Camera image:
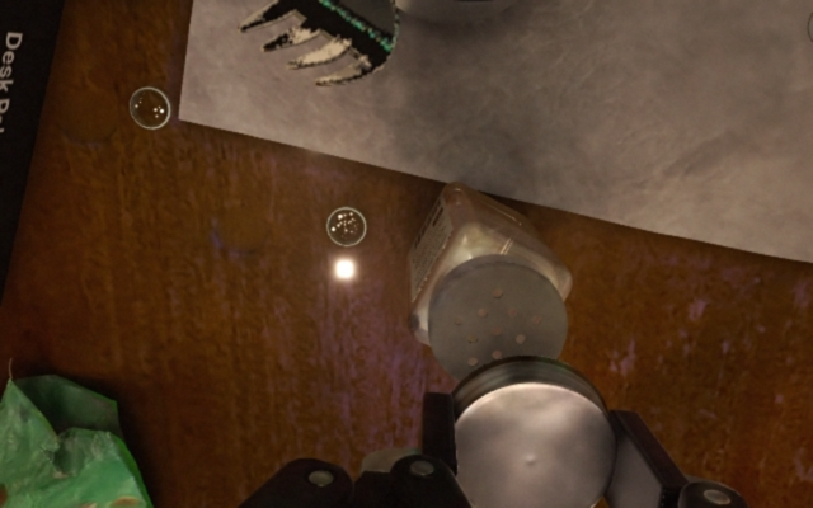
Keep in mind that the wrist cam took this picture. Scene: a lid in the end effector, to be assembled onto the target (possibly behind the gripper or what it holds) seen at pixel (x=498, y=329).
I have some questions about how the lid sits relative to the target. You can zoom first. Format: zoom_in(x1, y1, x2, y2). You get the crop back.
zoom_in(350, 148, 710, 508)
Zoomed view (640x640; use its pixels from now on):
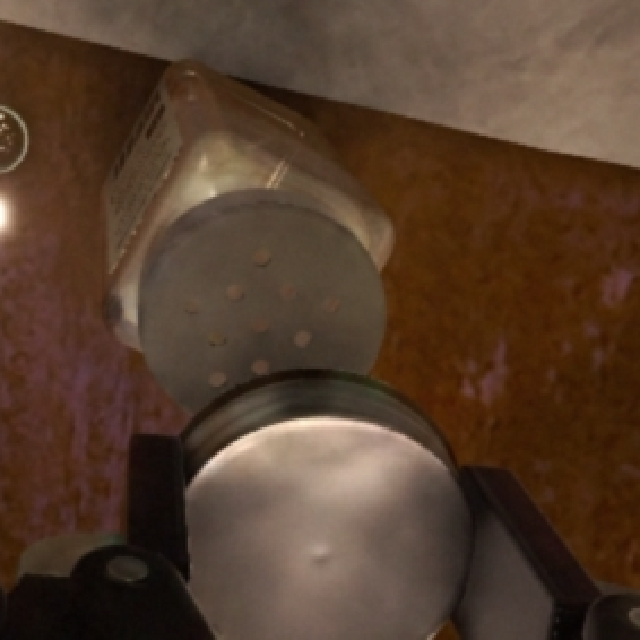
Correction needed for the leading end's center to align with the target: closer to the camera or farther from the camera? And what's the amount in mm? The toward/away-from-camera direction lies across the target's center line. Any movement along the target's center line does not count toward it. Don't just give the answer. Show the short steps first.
Leading end at (307, 502), target at (263, 322)
Gap along the axis ≈ 24.7 mm
Pushed straight on, it lands at (281, 422)
Its miss has a component of 100.7 px farther from the camera
Scale that way ≈ 5.59 px/mm
Offset = 100.7 / 5.59 = 18.0 mm
Final answer: 18.0 mm closer
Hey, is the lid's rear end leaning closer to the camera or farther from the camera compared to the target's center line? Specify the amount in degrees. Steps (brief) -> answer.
If it were straight, the lid would be seen about 32° from end-on
It's seen about 34° from end-on
Its rear end leans 34 - 32 = 2° farther from the camera, so its leading end points closer to the camera
Final answer: 2° farther
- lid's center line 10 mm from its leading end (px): (317, 543)
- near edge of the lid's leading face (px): (263, 372)
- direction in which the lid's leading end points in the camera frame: [0.03, -0.30, 0.95]
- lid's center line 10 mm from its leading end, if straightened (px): (320, 541)
